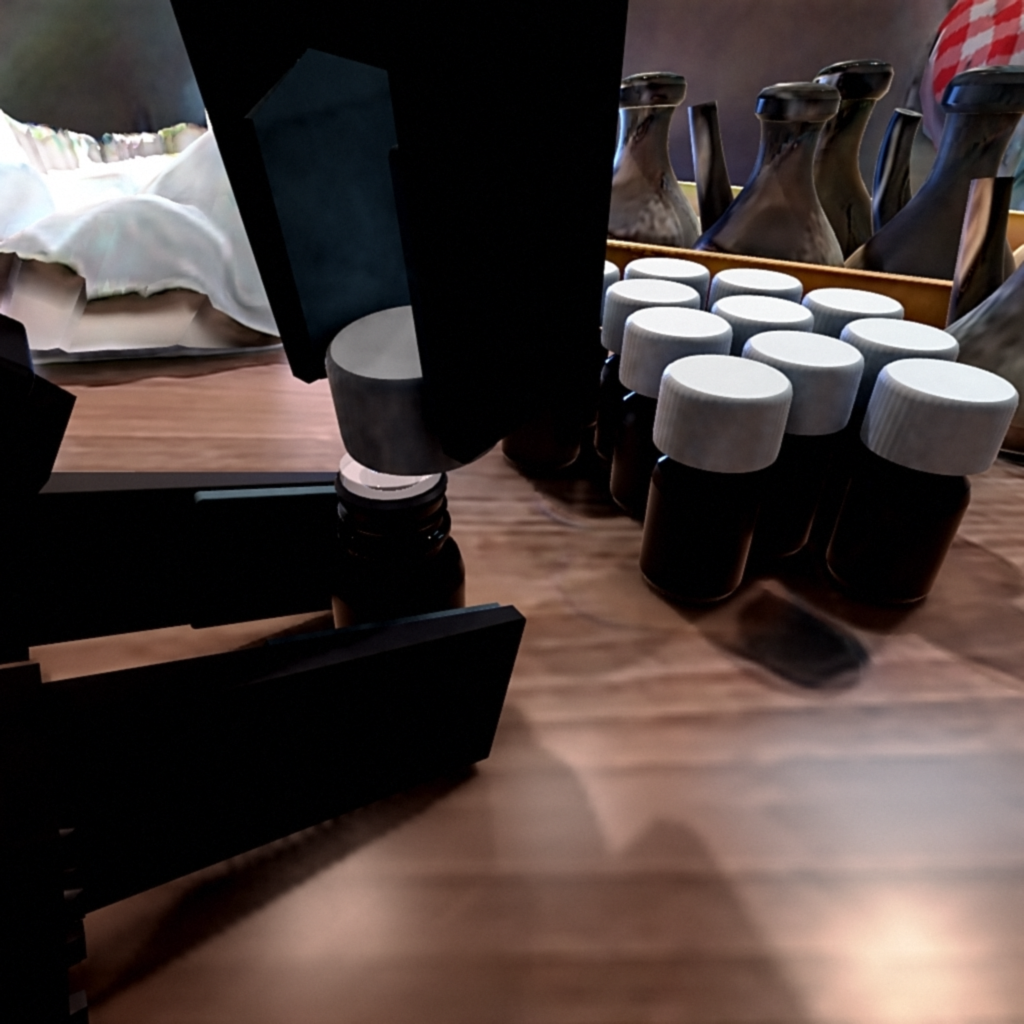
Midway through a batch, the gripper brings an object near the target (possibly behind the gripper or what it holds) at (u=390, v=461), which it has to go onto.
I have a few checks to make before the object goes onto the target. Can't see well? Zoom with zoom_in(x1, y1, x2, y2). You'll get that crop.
zoom_in(230, 280, 500, 550)
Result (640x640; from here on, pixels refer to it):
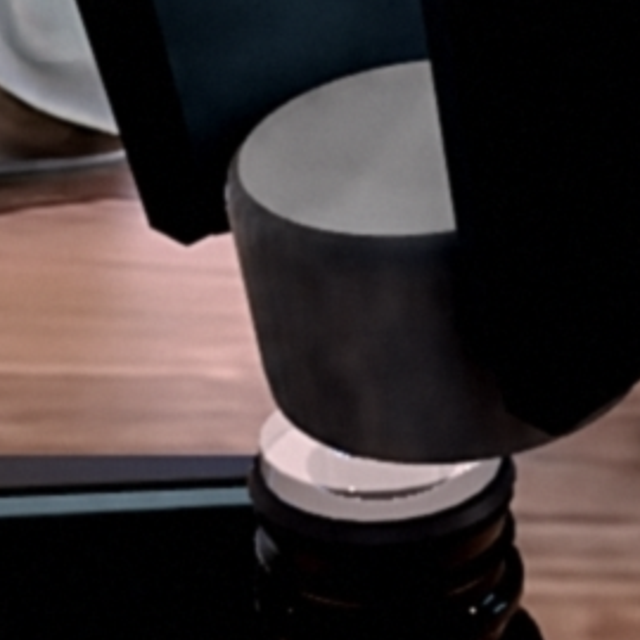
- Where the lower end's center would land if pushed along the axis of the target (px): (465, 420)
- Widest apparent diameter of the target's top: 243 px
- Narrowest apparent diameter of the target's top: 113 px
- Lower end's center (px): (462, 348)
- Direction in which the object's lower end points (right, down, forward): [0.05, 0.76, 0.64]
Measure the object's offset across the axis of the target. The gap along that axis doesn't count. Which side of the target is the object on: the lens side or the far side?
the far side
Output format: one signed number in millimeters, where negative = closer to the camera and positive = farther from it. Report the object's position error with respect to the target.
1
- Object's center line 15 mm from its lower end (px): (431, 153)
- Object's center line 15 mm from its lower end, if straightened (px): (454, 141)
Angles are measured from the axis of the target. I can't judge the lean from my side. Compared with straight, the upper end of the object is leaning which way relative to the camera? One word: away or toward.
toward
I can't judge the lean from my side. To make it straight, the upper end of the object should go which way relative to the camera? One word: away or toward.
away
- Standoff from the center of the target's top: 6 mm
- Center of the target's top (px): (380, 431)
